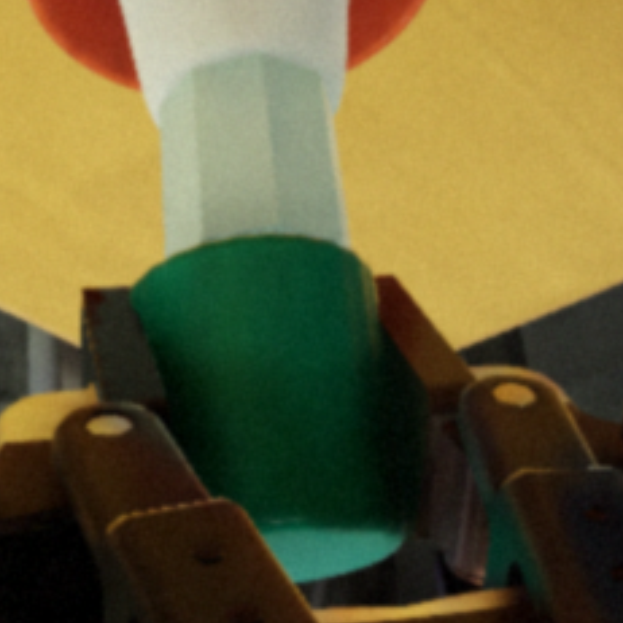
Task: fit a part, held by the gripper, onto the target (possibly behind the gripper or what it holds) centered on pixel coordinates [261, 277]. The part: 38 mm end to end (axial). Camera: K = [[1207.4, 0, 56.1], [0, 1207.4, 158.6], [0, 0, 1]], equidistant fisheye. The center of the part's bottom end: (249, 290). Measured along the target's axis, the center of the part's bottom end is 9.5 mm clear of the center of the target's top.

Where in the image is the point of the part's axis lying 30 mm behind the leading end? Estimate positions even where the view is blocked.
(271, 498)

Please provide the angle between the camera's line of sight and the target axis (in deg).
60°

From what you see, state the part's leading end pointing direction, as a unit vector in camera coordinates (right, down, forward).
[-0.02, -0.84, 0.55]

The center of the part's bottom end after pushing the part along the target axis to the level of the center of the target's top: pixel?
(244, 232)

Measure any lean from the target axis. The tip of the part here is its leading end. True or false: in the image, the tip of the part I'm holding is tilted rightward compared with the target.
False

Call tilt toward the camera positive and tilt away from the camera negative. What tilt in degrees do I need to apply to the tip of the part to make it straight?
-3°

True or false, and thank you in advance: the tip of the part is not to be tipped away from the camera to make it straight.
False

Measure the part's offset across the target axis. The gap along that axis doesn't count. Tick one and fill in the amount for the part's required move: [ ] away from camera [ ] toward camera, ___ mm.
Away from camera, 13 mm
